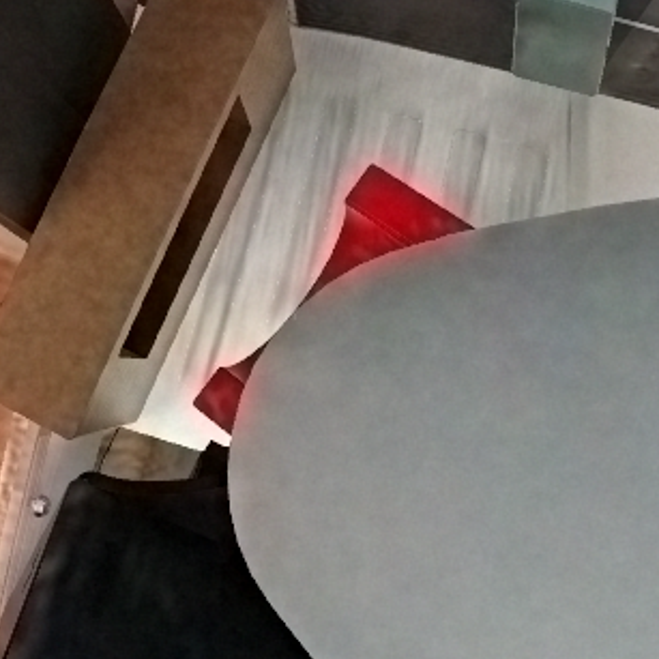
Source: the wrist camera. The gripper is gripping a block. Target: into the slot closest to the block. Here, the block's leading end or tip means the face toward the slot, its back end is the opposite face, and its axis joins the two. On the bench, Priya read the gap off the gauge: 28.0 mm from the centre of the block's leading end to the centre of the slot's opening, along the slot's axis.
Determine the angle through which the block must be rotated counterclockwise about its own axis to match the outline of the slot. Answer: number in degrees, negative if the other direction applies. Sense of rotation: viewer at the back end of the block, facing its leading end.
1.2
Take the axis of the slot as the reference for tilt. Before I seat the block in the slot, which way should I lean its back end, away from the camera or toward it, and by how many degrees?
Away from the camera, by 12.5 degrees.
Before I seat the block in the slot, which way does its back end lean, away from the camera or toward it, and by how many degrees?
Toward the camera, by 12.5 degrees.
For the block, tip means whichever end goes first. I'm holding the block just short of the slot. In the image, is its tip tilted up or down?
Up
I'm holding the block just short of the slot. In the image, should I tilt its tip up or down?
Down
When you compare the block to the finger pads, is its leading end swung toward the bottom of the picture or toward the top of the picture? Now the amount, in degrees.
Unclear from this view: somewhere between 36.0° up and 53.0° down. A closer look or another angle would help.
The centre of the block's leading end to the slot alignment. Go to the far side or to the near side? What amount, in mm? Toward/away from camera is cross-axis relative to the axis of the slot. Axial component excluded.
Can't tell exactly from this view: somewhere between 2.0 mm to the near side and 8.0 mm to the far side. A closer look or another angle would help.
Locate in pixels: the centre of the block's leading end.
(296, 296)
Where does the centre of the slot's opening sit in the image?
(189, 234)
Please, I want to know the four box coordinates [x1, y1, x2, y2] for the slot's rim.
[116, 93, 252, 359]
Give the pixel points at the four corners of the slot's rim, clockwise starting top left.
(238, 93), (252, 128), (147, 359), (116, 357)
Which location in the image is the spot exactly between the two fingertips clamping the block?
(277, 427)
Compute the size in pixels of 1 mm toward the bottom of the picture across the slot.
4.4
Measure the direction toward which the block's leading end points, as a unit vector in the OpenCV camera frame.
[-0.76, -0.49, 0.42]
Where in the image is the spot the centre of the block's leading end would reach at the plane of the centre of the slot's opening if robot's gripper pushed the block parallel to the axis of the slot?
(178, 244)
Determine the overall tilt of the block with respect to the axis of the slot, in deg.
17.3°
